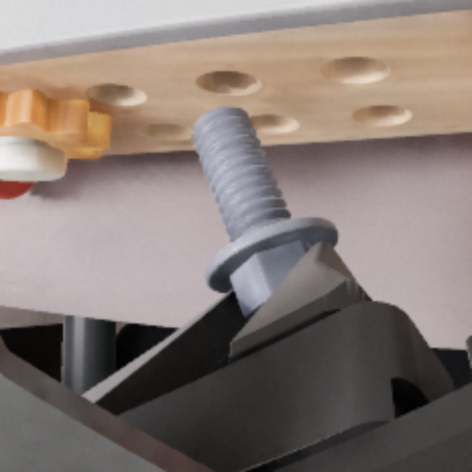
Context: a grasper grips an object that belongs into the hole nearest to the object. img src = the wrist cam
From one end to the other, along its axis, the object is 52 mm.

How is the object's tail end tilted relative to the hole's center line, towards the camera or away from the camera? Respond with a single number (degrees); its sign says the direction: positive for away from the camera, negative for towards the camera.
-14.7
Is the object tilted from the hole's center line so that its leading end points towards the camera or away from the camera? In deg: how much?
14.7° away
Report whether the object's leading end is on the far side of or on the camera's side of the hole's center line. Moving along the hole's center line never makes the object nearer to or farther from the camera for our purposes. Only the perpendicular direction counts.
camera's side
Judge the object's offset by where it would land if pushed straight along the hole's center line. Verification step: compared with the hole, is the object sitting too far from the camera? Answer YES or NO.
NO
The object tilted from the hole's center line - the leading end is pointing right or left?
left
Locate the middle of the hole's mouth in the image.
(228, 83)
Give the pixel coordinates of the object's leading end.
(219, 119)
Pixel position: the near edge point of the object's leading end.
(217, 104)
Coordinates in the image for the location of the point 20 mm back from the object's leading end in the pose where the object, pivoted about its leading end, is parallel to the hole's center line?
(213, 195)
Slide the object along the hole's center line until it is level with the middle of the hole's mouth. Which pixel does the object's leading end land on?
(221, 77)
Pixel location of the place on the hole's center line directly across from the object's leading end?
(225, 125)
